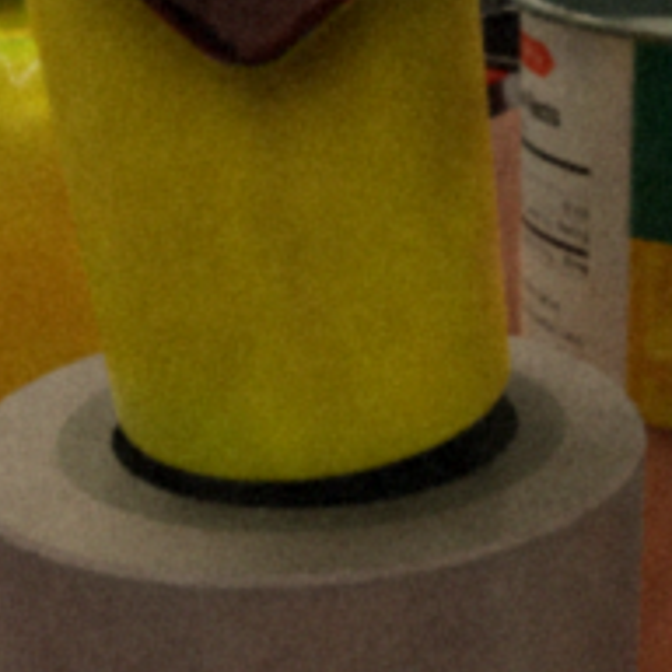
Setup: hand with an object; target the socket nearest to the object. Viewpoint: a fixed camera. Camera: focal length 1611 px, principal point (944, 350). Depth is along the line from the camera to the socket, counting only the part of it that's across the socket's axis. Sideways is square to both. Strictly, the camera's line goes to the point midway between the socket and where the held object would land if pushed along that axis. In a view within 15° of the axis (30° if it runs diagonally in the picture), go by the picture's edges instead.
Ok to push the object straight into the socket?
No. Swing the object's tail end 5° right and 6° away from the camera, pivoting on its lower end. Then slide it straight in.
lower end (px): (321, 383)
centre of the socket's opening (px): (323, 423)
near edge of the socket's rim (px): (326, 507)
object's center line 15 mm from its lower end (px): (294, 210)
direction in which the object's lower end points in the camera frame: [-0.05, 0.88, 0.47]
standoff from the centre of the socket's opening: 4 mm
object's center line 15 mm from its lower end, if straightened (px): (313, 202)
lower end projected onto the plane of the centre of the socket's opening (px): (322, 424)
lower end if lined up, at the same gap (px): (321, 382)
